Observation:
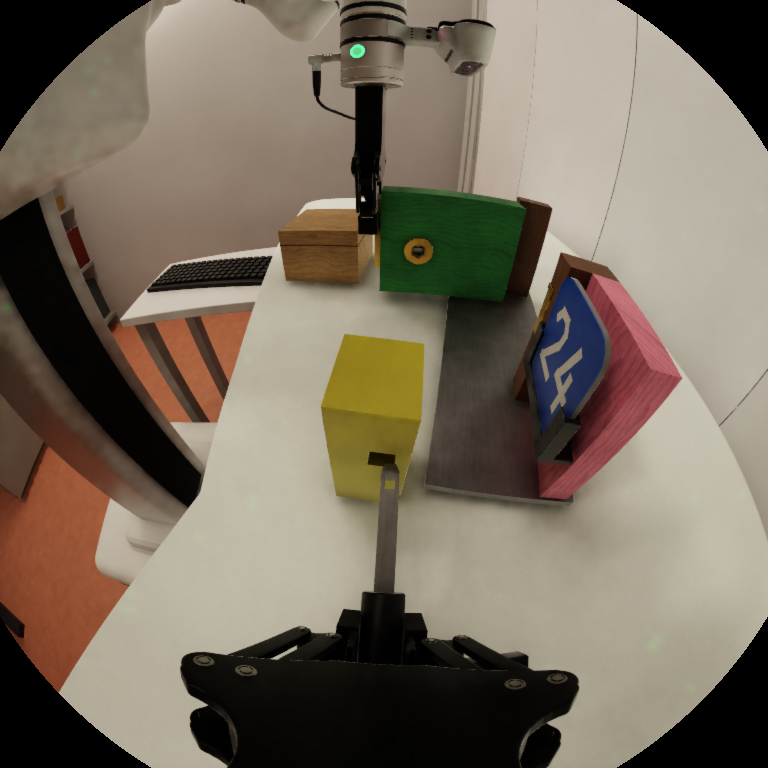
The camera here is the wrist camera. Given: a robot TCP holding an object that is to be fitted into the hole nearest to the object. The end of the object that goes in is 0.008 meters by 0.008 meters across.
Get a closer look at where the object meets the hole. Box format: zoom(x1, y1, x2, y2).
zoom(330, 420, 460, 550)
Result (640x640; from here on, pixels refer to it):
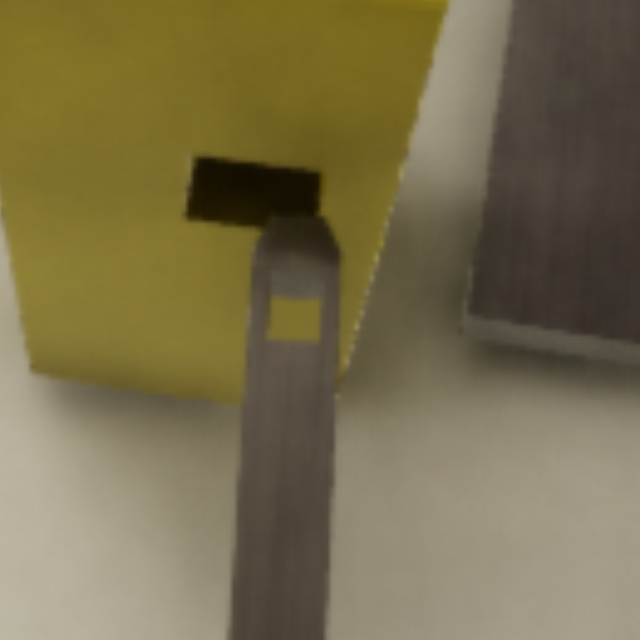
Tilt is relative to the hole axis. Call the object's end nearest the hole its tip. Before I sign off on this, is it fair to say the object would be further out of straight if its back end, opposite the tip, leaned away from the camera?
Yes
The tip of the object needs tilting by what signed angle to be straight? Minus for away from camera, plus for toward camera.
-7°
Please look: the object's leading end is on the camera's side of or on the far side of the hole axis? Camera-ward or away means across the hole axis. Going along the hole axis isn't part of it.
Camera's side
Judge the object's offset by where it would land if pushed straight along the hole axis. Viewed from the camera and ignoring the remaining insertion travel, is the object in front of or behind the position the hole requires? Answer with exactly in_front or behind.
in_front
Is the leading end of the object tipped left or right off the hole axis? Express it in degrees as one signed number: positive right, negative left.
-4
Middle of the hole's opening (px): (252, 196)
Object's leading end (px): (298, 224)
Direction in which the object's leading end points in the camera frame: [0.05, -0.81, 0.59]
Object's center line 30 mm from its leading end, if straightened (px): (260, 531)
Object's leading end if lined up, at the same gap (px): (245, 247)
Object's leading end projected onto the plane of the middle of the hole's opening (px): (305, 172)
